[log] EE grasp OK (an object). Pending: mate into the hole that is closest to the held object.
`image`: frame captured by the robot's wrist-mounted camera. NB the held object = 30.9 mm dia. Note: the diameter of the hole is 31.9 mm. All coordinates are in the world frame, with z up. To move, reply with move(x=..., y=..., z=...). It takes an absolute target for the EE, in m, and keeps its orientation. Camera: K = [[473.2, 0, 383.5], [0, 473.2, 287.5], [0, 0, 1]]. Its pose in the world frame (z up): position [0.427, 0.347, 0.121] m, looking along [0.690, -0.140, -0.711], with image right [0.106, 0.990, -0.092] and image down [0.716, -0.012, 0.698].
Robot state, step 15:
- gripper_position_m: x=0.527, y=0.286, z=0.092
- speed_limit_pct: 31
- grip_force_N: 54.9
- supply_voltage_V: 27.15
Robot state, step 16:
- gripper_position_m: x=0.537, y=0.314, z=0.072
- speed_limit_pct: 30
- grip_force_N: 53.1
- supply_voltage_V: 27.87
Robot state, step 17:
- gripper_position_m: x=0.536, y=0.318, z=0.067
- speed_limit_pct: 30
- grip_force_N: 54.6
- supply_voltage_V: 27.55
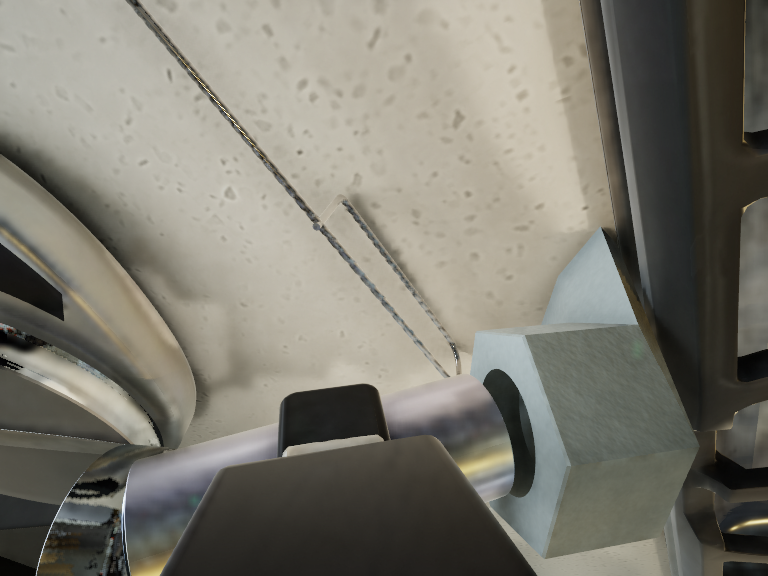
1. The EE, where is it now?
x=0.536, y=0.318, z=0.067

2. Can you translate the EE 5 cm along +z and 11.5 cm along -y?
move(x=0.536, y=0.203, z=0.117)

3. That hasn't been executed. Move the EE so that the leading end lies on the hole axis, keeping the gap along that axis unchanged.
move(x=0.536, y=0.318, z=0.067)
